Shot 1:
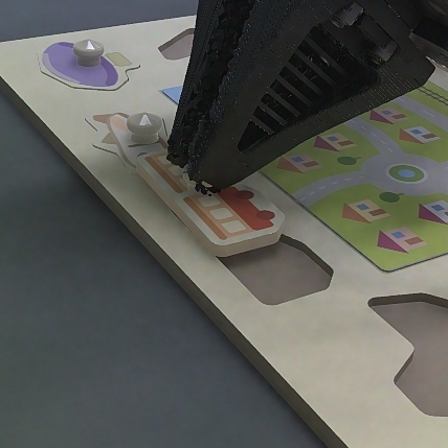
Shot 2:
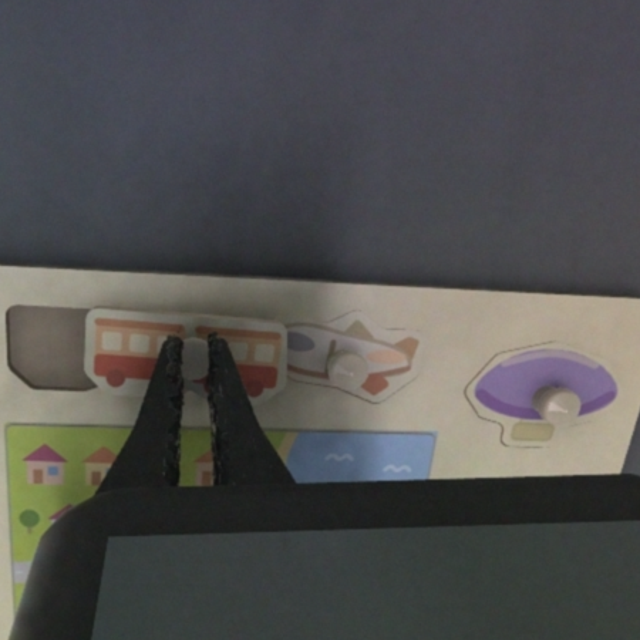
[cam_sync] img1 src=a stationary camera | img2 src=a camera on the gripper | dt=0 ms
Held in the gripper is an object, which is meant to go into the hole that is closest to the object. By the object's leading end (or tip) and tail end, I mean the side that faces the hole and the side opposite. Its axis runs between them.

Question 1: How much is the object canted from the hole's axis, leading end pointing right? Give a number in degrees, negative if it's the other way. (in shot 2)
0

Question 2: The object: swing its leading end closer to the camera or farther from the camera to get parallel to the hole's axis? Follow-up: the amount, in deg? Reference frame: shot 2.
closer, 1°

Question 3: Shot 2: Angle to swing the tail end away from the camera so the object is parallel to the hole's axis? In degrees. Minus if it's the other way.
+1

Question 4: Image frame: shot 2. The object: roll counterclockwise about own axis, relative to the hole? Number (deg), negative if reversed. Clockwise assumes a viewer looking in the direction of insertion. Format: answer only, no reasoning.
-1

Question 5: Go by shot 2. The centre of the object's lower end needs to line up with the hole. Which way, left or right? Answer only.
left

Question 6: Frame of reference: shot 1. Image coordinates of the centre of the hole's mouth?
[251, 241]

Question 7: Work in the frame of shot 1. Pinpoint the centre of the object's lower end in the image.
[209, 199]

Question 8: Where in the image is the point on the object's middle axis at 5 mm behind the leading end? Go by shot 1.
[210, 185]

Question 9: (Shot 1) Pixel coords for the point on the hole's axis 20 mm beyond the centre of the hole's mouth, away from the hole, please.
[255, 183]

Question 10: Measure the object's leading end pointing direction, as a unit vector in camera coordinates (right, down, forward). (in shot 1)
[-0.07, 0.88, 0.46]

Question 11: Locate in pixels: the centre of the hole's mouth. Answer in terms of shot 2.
[108, 352]

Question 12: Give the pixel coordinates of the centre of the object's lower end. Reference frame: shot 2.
[188, 354]

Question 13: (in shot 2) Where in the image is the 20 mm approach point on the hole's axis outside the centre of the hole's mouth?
[97, 375]

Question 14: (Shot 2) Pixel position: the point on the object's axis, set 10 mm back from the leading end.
[188, 365]

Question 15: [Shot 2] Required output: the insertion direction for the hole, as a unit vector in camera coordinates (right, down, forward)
[-0.05, -0.24, 0.97]

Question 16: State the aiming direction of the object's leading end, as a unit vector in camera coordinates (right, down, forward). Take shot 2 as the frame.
[-0.05, -0.22, 0.97]

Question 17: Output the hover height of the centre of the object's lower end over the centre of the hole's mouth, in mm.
1.8 mm

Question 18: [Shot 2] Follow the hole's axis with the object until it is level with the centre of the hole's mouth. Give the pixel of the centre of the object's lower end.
[188, 353]

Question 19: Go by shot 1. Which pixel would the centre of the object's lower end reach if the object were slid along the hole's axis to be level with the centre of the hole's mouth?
[209, 204]
